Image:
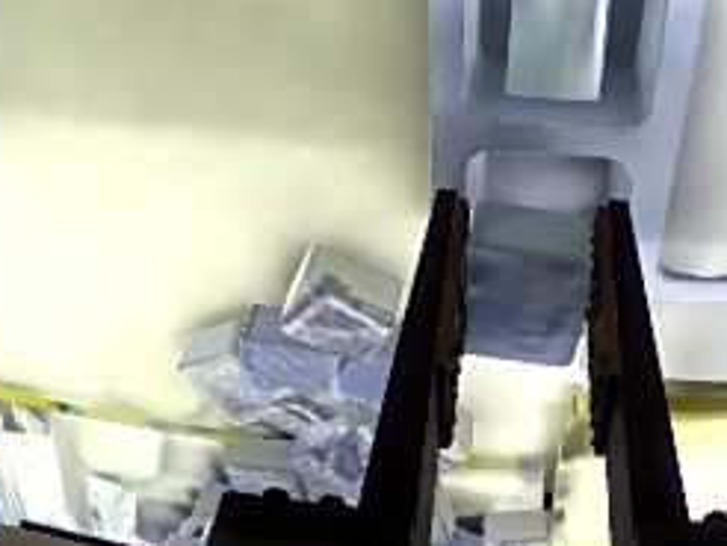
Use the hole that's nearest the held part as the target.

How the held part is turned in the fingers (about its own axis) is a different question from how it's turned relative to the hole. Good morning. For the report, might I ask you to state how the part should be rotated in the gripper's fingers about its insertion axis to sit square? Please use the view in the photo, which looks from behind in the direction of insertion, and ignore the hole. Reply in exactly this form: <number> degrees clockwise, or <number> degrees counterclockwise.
7.3 degrees counterclockwise
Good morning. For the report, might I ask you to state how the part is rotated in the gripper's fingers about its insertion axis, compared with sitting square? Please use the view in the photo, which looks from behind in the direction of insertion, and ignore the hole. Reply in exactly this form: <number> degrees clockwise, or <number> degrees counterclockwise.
7.3 degrees clockwise
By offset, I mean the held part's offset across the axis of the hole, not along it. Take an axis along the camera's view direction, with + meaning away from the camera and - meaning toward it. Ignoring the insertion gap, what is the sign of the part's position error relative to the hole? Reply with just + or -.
+
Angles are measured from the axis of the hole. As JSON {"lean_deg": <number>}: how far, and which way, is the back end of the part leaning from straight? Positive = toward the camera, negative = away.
{"lean_deg": 3.7}
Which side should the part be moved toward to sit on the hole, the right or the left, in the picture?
right
